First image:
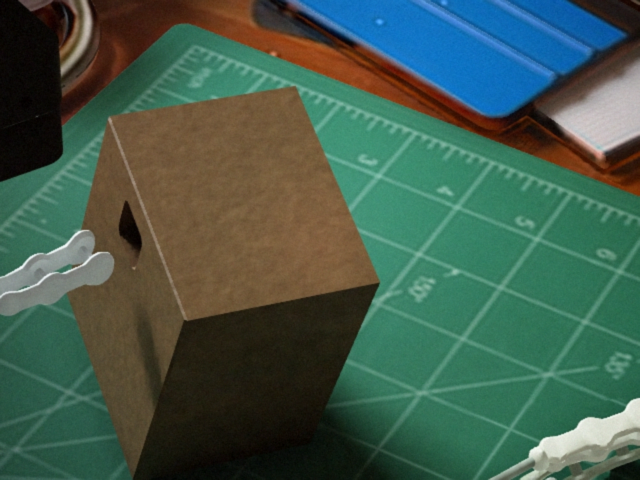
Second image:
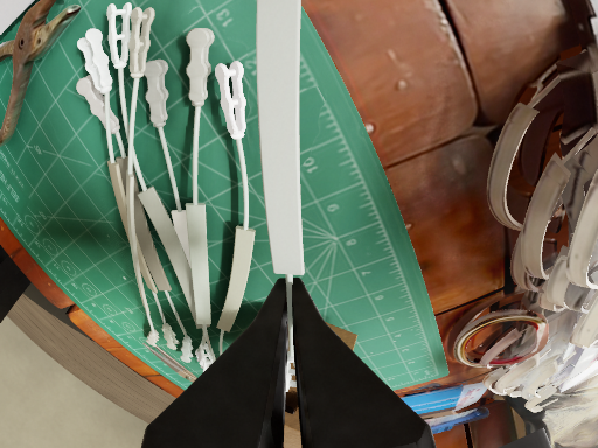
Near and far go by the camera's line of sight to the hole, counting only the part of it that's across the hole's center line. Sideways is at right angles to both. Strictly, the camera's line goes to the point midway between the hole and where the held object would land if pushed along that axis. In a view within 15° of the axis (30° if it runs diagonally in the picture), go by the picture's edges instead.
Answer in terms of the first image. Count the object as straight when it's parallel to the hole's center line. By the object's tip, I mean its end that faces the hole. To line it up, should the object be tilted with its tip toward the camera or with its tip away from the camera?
Tilt it 8.9° with its tip toward the camera.
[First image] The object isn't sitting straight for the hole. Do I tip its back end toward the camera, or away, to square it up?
Away
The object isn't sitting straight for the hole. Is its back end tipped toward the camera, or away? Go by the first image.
Toward
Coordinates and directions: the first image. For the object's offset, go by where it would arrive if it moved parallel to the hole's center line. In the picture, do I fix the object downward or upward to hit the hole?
Fix it upward in the picture.
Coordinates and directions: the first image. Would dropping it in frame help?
No
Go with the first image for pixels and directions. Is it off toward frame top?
No
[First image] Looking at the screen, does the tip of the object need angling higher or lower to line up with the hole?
Lower
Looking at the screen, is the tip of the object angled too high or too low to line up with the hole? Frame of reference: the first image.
Too high
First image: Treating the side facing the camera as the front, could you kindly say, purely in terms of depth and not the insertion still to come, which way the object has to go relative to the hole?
Toward the front
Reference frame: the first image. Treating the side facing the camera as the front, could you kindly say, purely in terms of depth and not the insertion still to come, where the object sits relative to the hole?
Behind it
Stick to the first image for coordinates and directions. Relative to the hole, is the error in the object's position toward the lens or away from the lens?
Away from the lens
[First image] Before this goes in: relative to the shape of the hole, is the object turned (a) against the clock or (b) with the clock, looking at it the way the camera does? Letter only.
a
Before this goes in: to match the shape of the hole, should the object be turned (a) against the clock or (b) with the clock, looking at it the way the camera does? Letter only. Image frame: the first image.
b
